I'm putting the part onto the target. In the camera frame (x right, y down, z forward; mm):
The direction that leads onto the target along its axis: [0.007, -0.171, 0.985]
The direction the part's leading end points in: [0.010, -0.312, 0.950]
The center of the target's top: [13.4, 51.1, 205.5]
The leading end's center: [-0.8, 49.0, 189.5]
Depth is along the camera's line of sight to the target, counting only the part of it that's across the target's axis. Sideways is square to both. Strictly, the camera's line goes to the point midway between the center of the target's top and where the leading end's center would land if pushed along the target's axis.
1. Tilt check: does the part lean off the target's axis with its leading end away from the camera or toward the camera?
toward
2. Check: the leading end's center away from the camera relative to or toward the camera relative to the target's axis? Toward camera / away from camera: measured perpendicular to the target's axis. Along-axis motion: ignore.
toward
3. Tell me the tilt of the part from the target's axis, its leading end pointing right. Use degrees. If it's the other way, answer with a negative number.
0.7
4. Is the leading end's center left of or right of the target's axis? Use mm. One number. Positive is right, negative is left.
-13.8
